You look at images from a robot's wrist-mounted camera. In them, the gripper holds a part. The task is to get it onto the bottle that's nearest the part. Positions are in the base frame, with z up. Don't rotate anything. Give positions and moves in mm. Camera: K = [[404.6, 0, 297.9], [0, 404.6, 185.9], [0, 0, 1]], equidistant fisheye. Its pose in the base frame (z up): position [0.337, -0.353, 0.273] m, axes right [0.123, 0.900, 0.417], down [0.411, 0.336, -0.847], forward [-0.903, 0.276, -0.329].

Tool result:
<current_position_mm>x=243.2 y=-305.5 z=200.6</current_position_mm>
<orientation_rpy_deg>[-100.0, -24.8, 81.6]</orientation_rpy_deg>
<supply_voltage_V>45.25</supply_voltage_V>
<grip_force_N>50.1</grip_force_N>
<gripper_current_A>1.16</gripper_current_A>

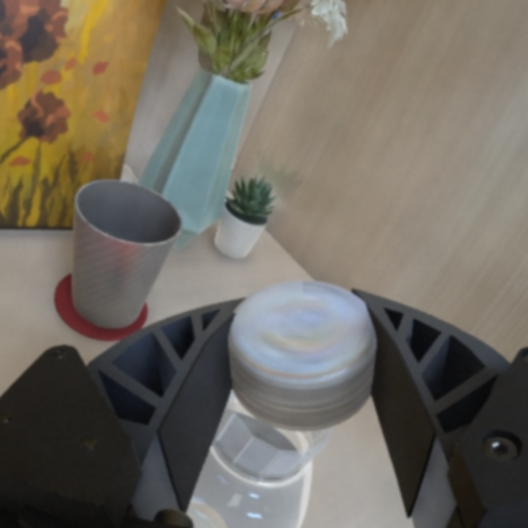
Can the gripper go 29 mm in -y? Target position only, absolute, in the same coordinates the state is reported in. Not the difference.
x=243.2 y=-334.5 z=200.6
